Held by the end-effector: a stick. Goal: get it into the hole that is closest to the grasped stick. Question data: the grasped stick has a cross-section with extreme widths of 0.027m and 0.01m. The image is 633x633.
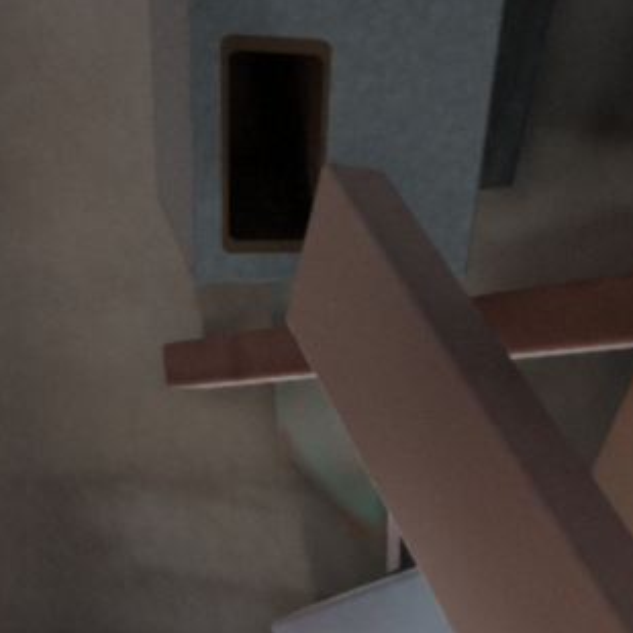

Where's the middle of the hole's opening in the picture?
(274, 151)
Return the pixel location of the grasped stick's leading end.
(334, 249)
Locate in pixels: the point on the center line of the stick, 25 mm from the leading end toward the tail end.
(390, 342)
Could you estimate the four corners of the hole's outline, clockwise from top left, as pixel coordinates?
(228, 50), (324, 55), (315, 239), (228, 240)
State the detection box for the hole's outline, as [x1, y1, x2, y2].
[228, 50, 324, 240]
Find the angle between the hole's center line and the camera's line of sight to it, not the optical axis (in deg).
28
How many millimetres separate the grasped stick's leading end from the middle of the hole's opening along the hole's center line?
34 mm
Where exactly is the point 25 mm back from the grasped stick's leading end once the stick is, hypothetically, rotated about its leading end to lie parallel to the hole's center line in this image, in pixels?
(385, 336)
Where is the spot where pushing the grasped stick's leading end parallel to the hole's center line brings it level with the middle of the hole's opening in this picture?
(277, 149)
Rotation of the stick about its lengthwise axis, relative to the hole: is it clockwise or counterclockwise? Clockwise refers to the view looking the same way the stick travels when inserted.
Clockwise
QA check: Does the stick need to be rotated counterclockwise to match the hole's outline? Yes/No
Yes
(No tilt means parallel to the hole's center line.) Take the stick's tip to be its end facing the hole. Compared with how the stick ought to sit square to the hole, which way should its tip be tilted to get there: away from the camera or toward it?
Away from the camera
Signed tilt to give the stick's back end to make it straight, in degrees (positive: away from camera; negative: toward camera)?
-3°
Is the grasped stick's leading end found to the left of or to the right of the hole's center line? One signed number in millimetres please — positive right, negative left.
0
